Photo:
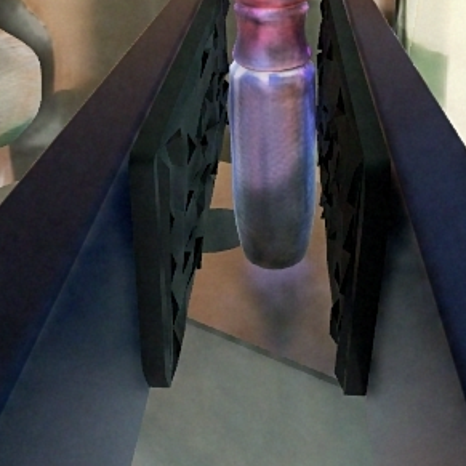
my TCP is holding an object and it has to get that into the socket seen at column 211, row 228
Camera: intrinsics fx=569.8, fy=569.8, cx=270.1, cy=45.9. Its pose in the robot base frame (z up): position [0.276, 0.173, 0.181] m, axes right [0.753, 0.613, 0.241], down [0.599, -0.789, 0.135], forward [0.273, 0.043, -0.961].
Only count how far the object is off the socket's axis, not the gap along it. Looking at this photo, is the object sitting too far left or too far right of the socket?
It's sitting too far right.

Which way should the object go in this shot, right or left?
It should go left.

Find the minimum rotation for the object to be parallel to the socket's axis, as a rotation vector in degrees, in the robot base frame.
[-10, -8, -3]

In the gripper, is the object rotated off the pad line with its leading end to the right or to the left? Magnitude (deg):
right, 2°

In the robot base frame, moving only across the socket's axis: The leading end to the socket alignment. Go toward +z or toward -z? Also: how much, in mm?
-z, 15 mm

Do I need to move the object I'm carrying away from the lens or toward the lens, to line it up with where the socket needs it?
I need to move it away from the lens.

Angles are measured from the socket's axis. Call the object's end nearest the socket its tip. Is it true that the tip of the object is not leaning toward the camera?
Yes

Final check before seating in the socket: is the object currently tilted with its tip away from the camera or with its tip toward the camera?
It is tilted with its tip 13° away from the camera.

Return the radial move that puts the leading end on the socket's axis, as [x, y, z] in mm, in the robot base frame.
[-7.6, -6.5, -15.3]
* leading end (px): [275, 250]
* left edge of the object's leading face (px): [242, 252]
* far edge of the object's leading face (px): [272, 228]
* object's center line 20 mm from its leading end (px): [273, 158]
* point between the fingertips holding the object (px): [273, 57]
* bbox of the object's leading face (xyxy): [242, 228, 308, 275]
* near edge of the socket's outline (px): [209, 253]
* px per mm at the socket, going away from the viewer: 2.2
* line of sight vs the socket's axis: 64°
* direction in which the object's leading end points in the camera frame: [0.02, 0.93, 0.36]
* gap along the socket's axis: 1 mm
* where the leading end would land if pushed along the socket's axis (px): [275, 257]
